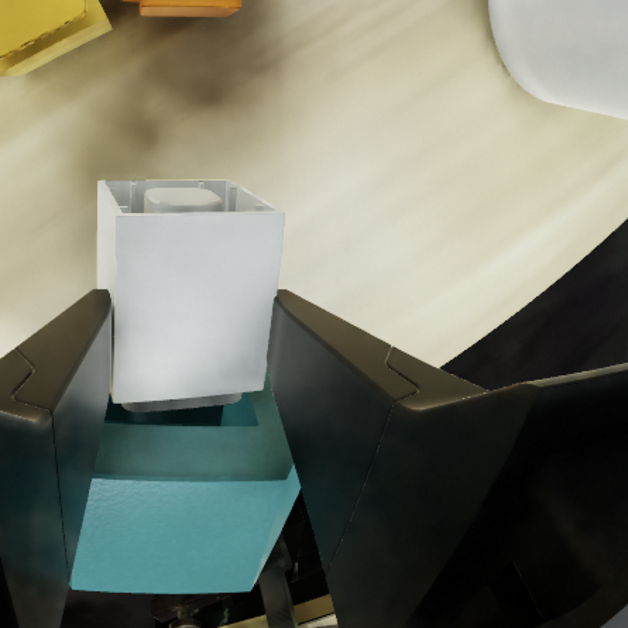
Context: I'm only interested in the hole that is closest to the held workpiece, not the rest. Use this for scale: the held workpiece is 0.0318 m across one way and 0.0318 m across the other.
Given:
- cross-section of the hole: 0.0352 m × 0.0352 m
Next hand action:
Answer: Turn the held workpiece 9.3 degrees clockwise, as seen from its tail end. Then push it straight in.

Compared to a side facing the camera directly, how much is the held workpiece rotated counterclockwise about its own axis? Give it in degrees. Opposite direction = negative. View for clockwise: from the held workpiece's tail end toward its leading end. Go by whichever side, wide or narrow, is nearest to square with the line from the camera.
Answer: 15.0

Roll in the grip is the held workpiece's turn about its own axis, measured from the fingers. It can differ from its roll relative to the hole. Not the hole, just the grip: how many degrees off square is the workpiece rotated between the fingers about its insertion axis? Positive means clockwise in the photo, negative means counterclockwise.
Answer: -9.8°

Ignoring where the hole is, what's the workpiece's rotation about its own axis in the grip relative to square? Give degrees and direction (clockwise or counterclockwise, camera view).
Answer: 9.8° counterclockwise
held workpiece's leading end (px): (172, 377)
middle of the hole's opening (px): (170, 380)
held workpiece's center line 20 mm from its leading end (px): (177, 298)
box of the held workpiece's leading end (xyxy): [108, 347, 245, 414]
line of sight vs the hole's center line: 58.0 degrees

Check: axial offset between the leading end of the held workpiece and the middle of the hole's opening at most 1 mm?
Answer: yes
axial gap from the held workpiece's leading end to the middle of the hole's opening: 1.0 mm
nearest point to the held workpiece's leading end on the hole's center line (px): (171, 377)
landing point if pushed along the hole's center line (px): (171, 381)
